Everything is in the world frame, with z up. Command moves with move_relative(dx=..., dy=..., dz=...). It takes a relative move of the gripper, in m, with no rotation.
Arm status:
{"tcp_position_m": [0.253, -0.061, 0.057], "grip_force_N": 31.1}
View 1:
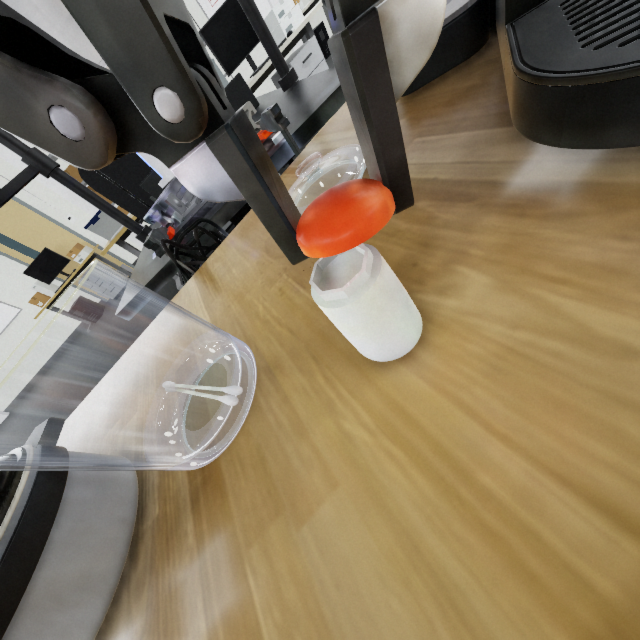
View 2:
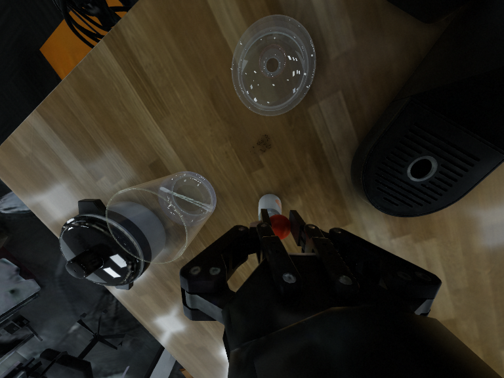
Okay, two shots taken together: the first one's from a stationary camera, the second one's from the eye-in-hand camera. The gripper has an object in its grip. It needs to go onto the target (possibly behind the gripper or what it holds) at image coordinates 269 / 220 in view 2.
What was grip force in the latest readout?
31.1 N
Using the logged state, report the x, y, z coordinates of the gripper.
[0.253, -0.061, 0.057]
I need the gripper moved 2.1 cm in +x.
move_relative(dx=0.021, dy=0.000, dz=0.000)
